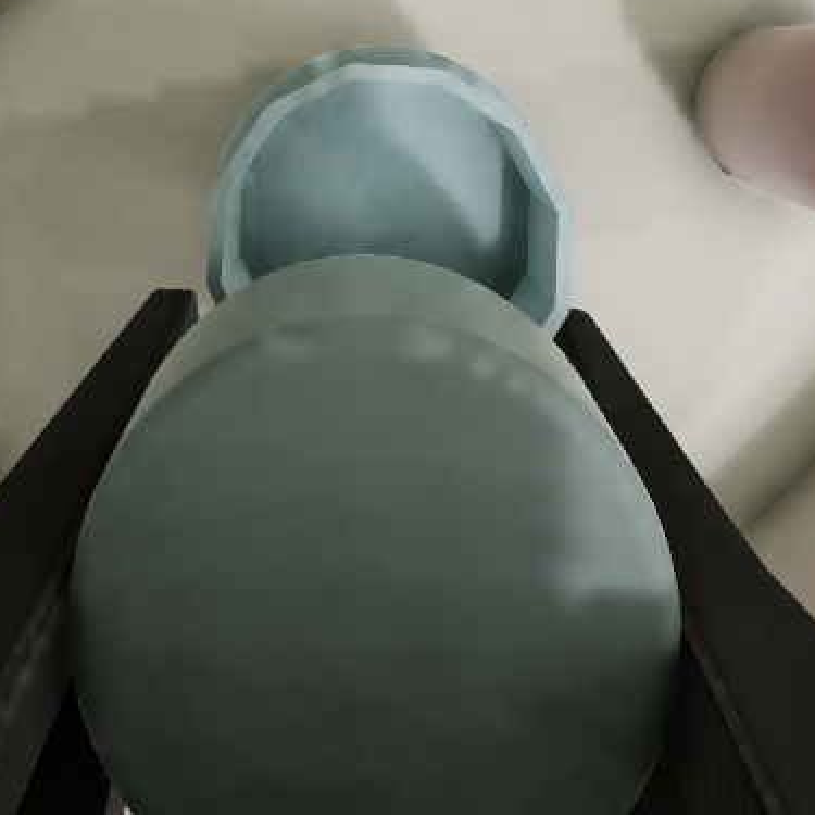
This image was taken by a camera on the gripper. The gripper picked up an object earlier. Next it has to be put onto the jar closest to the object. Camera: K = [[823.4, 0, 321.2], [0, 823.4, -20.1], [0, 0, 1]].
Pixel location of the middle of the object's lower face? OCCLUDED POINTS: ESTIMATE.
(366, 494)
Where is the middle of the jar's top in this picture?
(388, 248)
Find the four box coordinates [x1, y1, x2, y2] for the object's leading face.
[125, 249, 612, 742]
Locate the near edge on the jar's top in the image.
(370, 63)
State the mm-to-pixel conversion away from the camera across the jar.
10.5
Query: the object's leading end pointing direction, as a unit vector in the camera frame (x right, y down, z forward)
[0.04, 0.02, 1.00]
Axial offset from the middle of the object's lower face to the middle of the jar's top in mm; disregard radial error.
Can't tell exactly when looking along the axis: roughly 0 to 9 mm. A side view would settle it.
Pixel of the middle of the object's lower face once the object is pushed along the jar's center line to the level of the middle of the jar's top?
(364, 451)
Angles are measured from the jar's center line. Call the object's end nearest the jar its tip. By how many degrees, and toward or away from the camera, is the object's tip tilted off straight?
4 degrees, toward the camera.
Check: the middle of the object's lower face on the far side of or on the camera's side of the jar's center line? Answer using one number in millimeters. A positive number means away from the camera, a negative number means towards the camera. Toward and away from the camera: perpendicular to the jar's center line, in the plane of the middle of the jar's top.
+18.6
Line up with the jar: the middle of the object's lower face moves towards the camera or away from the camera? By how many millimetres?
towards, 18.6 mm
